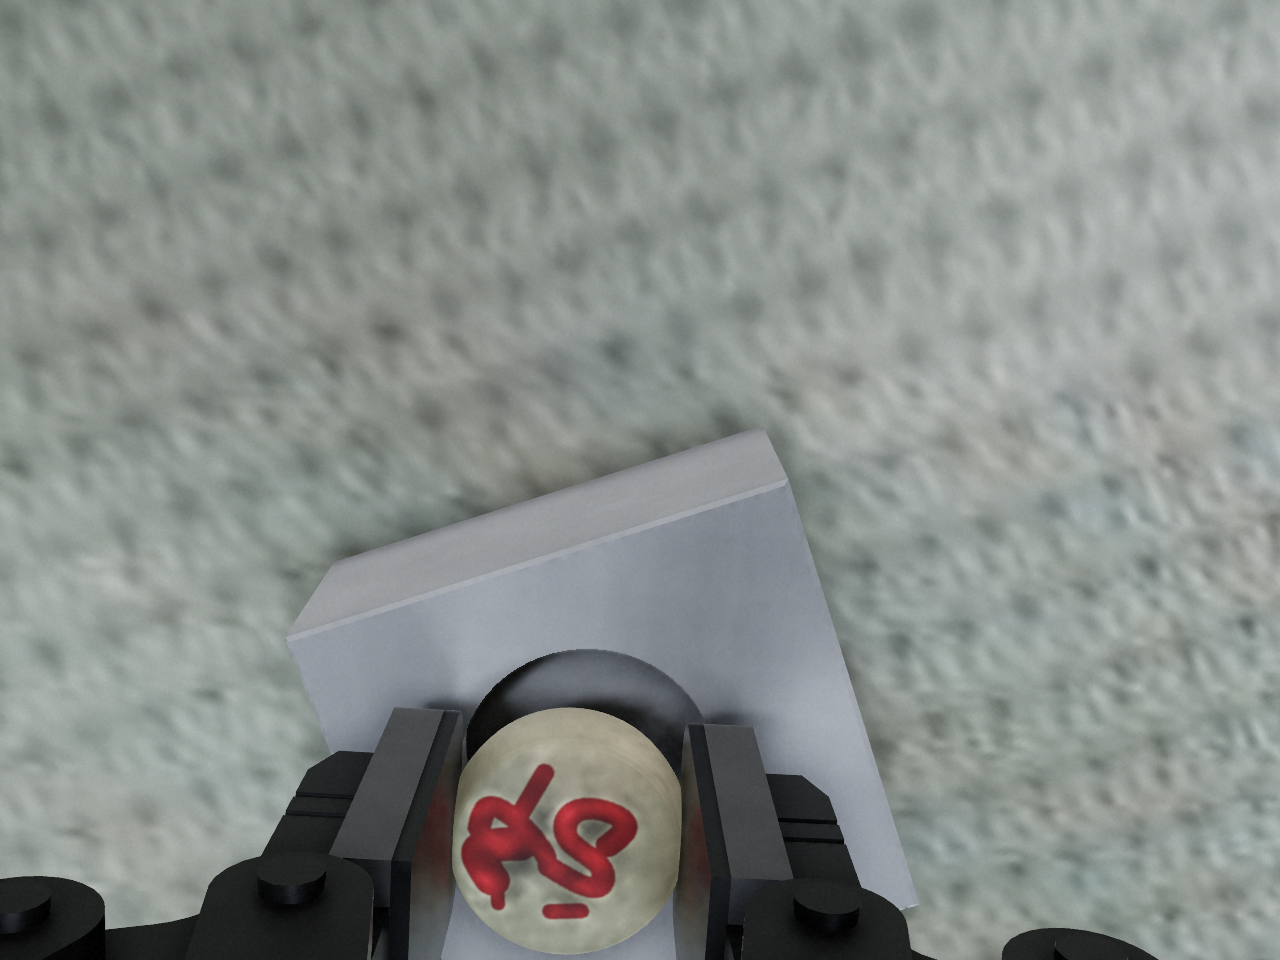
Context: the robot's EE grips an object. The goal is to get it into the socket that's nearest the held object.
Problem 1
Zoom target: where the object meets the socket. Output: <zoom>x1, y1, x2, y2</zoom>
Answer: <zoom>360, 470, 850, 960</zoom>
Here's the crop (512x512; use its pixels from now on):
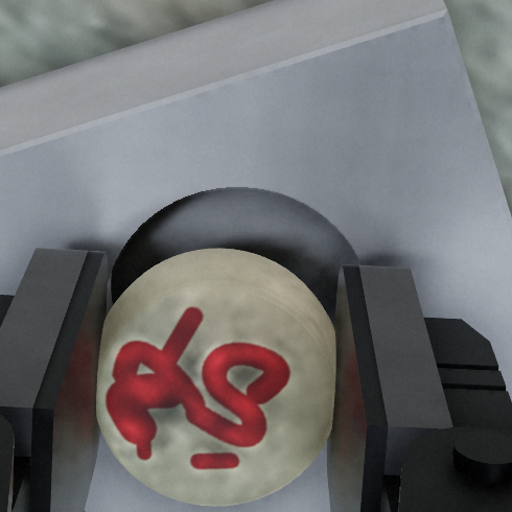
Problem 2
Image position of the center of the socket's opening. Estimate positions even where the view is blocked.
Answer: [238, 313]
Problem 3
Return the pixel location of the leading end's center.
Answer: [218, 352]
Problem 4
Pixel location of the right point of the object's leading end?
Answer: [334, 358]
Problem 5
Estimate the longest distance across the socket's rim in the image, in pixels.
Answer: 266
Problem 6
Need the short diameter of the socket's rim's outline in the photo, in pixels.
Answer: 246
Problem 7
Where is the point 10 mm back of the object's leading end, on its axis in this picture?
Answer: [215, 396]
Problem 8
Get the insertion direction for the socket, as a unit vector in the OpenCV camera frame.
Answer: [-0.01, -0.23, 0.97]
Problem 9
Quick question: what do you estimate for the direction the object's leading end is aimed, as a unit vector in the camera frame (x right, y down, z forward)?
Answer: [-0.02, -0.22, 0.98]
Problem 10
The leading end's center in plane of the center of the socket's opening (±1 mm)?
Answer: Yes
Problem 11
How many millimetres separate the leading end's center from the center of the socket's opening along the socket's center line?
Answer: 0.2 mm
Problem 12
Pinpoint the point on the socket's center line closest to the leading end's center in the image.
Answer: [238, 314]
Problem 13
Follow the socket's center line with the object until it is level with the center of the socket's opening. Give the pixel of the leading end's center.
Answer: [219, 351]
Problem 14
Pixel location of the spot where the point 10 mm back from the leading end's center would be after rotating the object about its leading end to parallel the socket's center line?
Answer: [215, 397]
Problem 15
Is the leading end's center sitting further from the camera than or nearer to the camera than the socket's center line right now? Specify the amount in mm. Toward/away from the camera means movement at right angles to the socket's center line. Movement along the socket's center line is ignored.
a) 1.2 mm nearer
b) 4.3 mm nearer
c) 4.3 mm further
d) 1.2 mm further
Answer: c
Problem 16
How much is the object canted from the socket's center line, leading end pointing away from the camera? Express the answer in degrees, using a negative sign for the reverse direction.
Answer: +1
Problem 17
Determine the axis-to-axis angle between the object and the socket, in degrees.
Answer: 1
